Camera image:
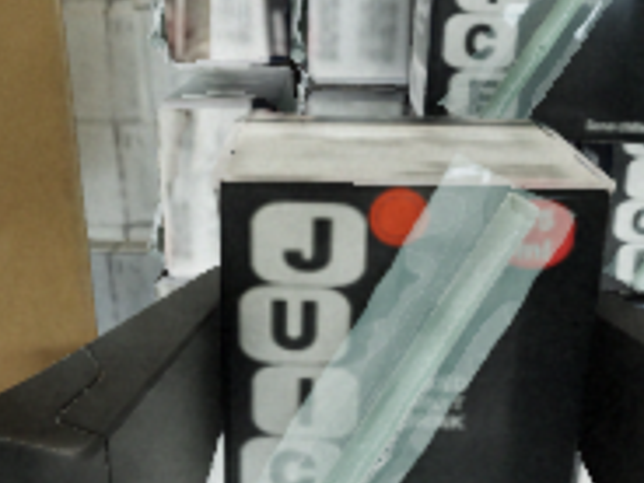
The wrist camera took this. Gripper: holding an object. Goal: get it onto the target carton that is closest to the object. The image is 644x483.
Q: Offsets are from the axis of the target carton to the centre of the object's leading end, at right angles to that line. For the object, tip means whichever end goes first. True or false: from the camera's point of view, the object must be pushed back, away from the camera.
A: True
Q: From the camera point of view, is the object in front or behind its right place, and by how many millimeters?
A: In front, 3.1 mm
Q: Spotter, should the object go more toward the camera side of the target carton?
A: No
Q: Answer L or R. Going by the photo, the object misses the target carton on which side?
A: R
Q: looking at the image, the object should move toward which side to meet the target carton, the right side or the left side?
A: the left side
